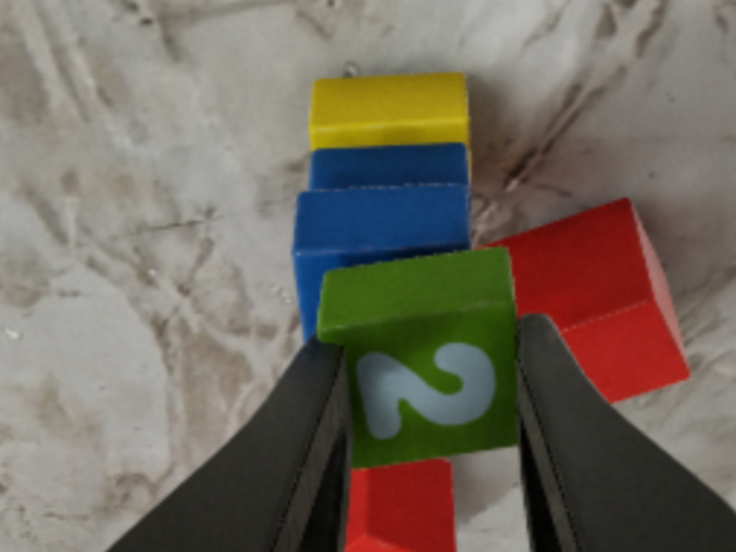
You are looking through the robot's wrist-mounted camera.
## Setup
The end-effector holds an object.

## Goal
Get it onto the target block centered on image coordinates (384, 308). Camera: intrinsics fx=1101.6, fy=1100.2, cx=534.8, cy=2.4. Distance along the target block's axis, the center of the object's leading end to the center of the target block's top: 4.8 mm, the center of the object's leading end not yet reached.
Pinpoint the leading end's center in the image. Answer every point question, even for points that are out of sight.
(428, 327)

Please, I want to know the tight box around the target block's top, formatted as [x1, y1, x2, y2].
[287, 242, 472, 369]

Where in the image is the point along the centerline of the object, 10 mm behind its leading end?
(428, 371)

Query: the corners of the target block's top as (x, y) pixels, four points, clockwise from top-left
(287, 254), (469, 242), (472, 356), (306, 369)

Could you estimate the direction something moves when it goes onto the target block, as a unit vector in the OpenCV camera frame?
[-0.11, -0.57, 0.82]

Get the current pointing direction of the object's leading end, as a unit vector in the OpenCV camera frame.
[-0.09, -0.40, 0.91]

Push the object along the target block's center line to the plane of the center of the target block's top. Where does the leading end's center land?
(427, 303)

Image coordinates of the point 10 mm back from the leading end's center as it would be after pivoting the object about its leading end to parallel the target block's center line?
(430, 380)

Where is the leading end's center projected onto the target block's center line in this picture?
(384, 332)

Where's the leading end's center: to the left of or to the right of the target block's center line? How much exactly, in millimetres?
7 mm right

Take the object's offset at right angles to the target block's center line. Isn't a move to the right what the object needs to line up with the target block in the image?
No

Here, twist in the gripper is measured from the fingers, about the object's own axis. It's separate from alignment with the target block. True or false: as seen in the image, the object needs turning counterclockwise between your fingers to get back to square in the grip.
False

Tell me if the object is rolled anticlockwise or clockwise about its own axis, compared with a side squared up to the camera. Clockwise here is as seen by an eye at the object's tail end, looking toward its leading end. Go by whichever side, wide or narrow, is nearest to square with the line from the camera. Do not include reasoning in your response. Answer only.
anticlockwise

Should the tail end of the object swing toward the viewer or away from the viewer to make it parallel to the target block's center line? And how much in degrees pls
11 deg away

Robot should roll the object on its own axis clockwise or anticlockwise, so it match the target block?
clockwise

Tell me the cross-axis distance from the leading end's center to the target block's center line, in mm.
7
